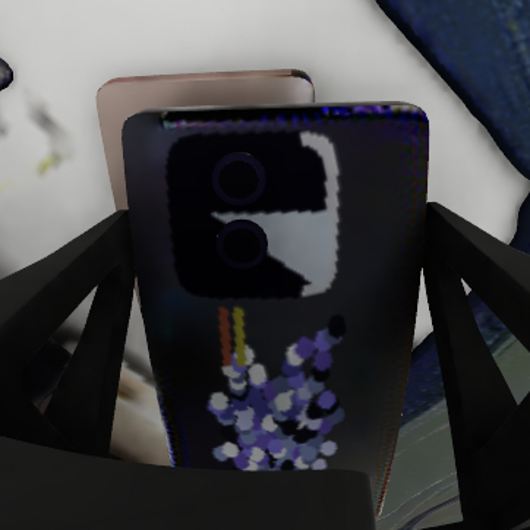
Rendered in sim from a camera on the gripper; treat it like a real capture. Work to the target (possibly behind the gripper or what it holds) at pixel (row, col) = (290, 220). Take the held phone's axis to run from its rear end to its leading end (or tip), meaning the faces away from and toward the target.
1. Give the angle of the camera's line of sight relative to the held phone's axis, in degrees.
38
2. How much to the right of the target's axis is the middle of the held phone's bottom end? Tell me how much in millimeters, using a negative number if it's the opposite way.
22.1
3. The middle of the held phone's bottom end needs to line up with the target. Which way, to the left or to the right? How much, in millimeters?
22.1 mm left
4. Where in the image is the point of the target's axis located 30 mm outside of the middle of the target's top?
(212, 349)
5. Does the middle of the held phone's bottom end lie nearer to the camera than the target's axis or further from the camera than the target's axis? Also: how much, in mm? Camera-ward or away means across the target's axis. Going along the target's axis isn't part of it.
2.7 mm nearer
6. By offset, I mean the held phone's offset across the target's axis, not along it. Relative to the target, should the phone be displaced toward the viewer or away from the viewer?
Away from the viewer
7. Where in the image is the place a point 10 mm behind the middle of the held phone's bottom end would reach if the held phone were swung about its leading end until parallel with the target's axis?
(280, 393)
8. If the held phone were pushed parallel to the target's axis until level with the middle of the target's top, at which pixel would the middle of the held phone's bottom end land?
(280, 289)
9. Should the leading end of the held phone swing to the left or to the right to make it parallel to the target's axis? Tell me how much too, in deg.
1° left
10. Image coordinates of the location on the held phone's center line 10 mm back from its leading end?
(280, 388)
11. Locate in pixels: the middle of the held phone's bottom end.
(280, 368)
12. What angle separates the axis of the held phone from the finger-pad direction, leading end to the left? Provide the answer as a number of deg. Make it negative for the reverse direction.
0
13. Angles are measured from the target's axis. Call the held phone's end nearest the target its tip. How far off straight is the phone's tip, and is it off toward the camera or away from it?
13°, away from the camera
